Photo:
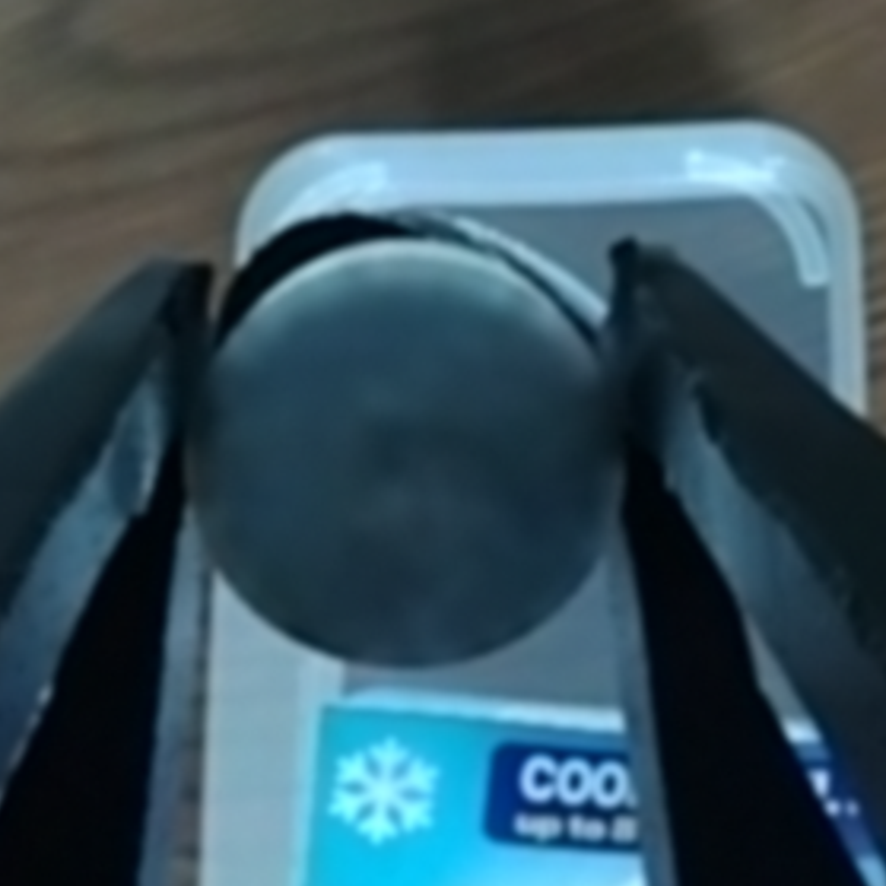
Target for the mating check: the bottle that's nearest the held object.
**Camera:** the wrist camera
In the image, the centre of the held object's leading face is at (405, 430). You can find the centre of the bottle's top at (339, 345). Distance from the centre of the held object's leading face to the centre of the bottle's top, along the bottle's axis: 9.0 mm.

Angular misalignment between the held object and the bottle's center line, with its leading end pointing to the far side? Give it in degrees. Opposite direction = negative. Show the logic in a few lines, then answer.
Leading end at (405, 430)
10 mm back along its center line: (405, 458)
If it were straight, that would be at (369, 430)
The difference has a component of 36.5 px to the near side
At about 13.77 px/mm, that's 36.5 / 13.77 = 2.7 mm
Its tail end leans asin(2.7 / 10) = 16° that way, so its leading end points to the far side
Final answer: +16
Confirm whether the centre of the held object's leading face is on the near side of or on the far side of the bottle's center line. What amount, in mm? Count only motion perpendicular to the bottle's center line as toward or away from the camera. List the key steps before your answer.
Leading end at (405, 430), bottle at (339, 345)
Gap along the axis ≈ 9.0 mm
Pushed straight on, it lands at (432, 429)
Its miss has a component of 102.5 px to the near side
Scale that way ≈ 11.22 px/mm
Offset = 102.5 / 11.22 = 9.1 mm
Final answer: near side, 9.1 mm
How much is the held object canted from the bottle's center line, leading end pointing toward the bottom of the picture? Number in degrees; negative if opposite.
-10
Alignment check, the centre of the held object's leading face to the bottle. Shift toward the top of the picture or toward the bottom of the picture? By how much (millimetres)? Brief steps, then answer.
Leading end at (405, 430), bottle at (339, 345)
Gap along the axis ≈ 9.0 mm
Pushed straight on, it lands at (432, 429)
Its miss has a component of 73.1 px toward the bottom of the picture
Scale that way ≈ 11.34 px/mm
Offset = 73.1 / 11.34 = 6.4 mm
Final answer: up, 6.4 mm
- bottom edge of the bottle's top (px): (321, 485)
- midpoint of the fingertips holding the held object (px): (402, 312)
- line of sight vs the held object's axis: 12°
